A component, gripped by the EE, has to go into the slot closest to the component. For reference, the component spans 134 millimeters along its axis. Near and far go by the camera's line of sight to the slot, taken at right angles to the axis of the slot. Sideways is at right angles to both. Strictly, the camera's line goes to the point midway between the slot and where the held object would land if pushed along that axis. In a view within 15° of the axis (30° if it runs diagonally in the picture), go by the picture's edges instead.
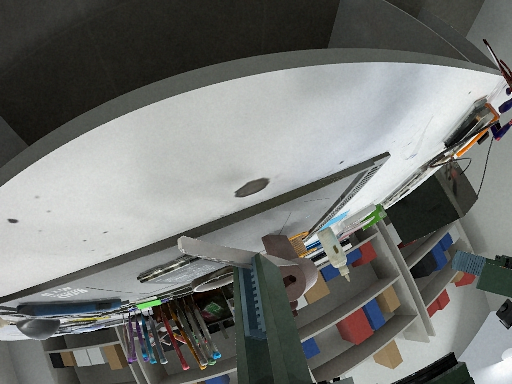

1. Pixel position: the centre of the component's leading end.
[289, 267]
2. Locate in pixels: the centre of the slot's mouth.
[285, 282]
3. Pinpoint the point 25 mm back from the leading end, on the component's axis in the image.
[279, 265]
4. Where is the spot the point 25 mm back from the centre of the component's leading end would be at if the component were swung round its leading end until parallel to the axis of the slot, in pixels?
[279, 271]
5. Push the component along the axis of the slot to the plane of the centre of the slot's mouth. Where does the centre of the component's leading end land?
[290, 267]
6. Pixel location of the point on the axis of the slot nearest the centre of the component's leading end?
[284, 283]
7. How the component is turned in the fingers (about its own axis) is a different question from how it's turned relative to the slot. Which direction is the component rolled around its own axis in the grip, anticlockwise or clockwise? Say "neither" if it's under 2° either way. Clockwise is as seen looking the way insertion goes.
clockwise
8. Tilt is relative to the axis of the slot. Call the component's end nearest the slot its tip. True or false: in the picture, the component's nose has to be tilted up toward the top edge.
True
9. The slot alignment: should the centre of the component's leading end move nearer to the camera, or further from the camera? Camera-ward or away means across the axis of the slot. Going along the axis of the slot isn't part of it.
further
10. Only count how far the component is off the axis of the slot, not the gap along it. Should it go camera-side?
No.
